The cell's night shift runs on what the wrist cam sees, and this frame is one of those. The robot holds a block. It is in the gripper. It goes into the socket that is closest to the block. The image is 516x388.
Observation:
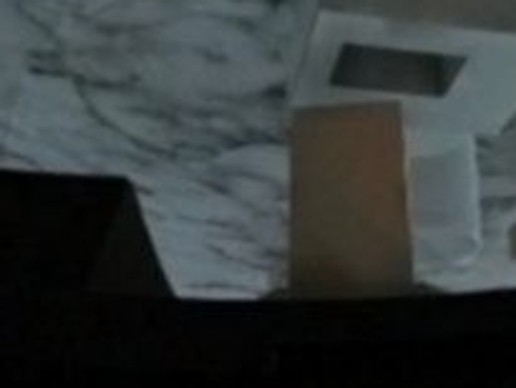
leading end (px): (349, 118)
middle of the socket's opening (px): (396, 72)
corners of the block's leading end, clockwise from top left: (290, 106), (401, 97), (404, 129), (300, 137)
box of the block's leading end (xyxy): [290, 97, 404, 137]
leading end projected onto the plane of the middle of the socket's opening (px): (350, 72)
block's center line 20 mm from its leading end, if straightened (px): (346, 197)

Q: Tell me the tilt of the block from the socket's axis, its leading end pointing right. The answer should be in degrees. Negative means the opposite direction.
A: -3

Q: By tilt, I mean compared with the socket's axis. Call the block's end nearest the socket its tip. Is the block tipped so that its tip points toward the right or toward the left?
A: Its tip points toward the left.

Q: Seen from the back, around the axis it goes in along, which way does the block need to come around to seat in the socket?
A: Clockwise

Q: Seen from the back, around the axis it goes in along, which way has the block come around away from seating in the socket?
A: Counterclockwise

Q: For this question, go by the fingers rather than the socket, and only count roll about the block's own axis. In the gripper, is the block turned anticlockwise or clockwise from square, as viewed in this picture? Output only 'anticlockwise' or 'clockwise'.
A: anticlockwise

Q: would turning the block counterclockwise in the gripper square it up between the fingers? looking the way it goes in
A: no

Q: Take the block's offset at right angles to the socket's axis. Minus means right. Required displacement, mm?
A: -11.0 mm

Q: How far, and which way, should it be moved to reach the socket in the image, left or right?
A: 11.0 mm right
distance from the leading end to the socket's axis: 11.0 mm
